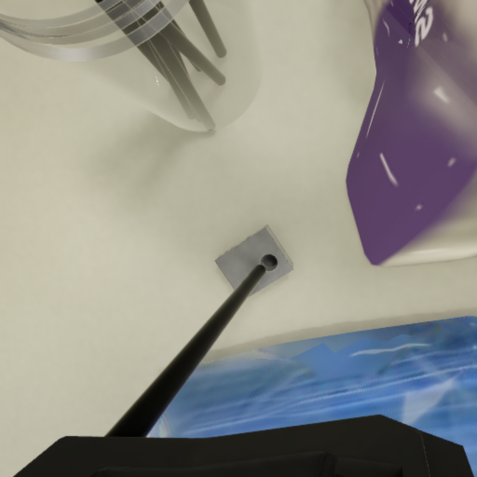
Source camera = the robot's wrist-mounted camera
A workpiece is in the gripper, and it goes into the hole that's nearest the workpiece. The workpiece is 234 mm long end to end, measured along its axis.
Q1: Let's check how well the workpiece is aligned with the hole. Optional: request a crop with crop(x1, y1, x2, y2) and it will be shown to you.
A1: crop(220, 200, 320, 300)
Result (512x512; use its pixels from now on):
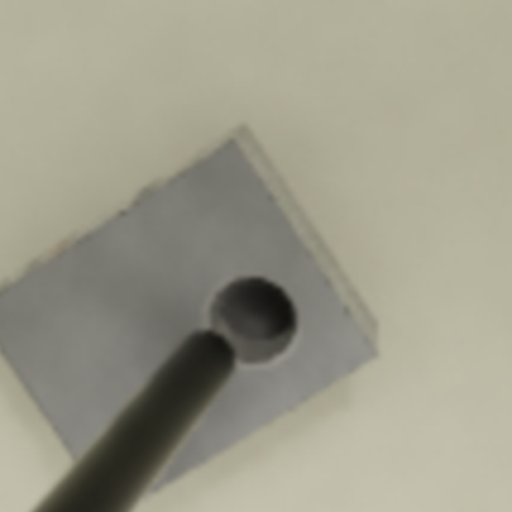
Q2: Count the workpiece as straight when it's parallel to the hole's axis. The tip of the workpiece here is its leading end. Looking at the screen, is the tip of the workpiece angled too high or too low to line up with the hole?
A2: Too high
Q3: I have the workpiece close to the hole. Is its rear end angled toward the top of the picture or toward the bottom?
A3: Bottom
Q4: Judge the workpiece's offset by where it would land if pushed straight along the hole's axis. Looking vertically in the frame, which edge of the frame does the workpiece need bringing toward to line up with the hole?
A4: The top edge
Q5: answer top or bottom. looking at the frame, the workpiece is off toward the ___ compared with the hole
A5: bottom
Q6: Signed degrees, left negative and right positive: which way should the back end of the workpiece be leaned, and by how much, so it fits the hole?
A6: +7.1°
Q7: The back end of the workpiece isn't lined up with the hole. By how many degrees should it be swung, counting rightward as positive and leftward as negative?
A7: +7.1°
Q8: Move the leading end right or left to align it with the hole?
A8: Right
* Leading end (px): (206, 359)
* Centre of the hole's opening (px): (252, 320)
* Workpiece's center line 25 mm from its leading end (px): (165, 410)
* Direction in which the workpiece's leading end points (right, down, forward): [0.27, -0.17, 0.95]
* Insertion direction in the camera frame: [0.15, -0.14, 0.98]
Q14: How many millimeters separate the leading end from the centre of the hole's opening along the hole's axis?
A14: Can't tell exactly when looking along the axis: about 0 to 15 mm. A look from the side would settle it.
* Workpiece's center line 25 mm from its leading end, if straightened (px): (189, 404)
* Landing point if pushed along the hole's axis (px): (212, 342)
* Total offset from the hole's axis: 7 mm
